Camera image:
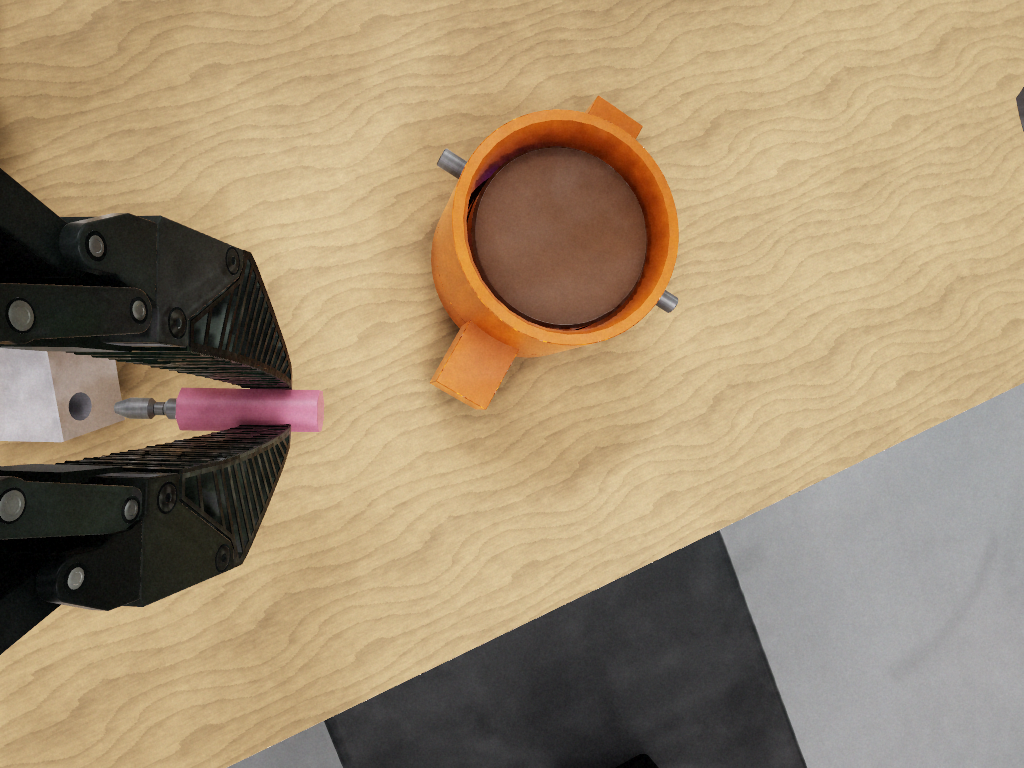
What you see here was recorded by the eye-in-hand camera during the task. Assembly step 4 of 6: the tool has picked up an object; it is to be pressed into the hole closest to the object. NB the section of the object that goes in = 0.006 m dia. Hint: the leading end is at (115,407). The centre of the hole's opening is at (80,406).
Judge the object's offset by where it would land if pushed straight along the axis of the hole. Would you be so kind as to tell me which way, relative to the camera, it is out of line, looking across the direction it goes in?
Toward the camera
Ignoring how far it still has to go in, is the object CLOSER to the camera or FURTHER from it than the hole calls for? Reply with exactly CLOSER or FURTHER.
CLOSER
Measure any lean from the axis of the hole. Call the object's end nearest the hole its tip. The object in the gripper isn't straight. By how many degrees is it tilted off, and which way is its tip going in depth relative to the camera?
18°, tip toward the camera
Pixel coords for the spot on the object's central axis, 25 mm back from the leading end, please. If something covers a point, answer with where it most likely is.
(209,409)
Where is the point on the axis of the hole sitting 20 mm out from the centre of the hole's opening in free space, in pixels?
(140,407)
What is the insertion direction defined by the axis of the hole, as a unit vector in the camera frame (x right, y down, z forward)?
[-0.98, 0.00, 0.20]
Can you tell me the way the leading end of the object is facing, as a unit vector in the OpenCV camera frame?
[-0.99, -0.02, -0.12]
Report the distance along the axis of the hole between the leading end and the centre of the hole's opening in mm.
15 mm
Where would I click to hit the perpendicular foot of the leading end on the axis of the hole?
(125,406)
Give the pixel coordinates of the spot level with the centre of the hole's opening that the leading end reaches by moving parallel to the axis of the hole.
(69,407)
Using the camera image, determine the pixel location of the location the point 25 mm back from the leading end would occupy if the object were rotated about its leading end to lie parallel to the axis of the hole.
(195,408)
